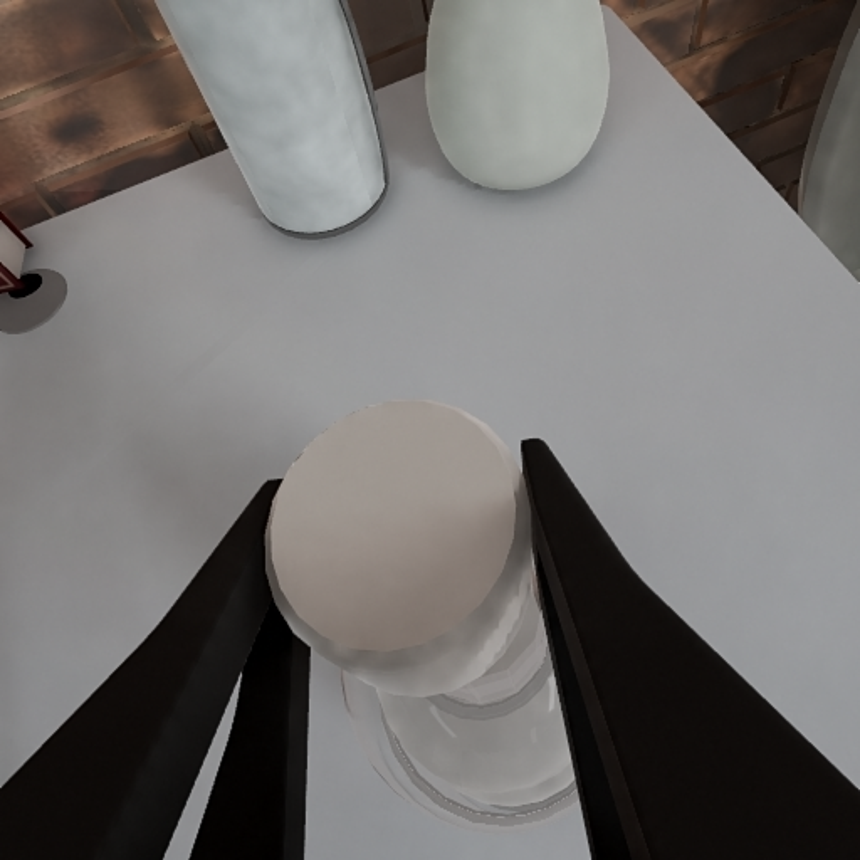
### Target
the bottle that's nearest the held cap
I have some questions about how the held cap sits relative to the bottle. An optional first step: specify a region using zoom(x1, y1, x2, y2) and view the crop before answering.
zoom(230, 390, 650, 810)
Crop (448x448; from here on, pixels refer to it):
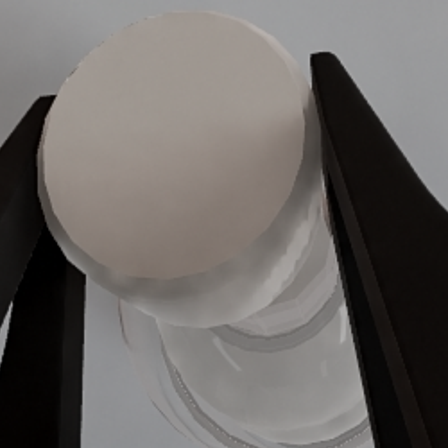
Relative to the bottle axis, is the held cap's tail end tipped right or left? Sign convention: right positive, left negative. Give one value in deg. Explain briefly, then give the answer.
Bottom at [206, 198]
20 mm back along its center line: [183, 160]
If it were straight, that would be at [181, 158]
The difference has a component of 2.6 px right
At about 7.46 px/mm, that's 2.6 / 7.46 = 0.3 mm
Its tail end leans asin(0.3 / 20) = 1° that way, so its bottom points left
So: 1
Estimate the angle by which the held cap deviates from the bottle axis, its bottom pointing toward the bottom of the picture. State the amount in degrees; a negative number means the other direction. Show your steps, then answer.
Bottom at [206, 198]
20 mm back along its center line: [183, 160]
If it were straight, that would be at [181, 158]
The difference has a component of 2.0 px toward the bottom of the picture
At about 7.29 px/mm, that's 2.0 / 7.29 = 0.3 mm
Its tail end leans asin(0.3 / 20) = 1° that way, so its bottom points toward the top of the picture
So: -1
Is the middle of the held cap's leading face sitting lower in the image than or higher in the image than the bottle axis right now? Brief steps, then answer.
Bottom at [206, 198], bottle at [252, 225]
Gap along the axis ≈ 22.6 mm
Pushed straight on, it lands at [226, 231]
Its miss has a component of 5.3 px toward the bottom of the picture
Scale that way ≈ 5.49 px/mm
Offset = 5.3 / 5.49 = 1.0 mm
So: lower
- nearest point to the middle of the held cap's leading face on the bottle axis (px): [236, 191]
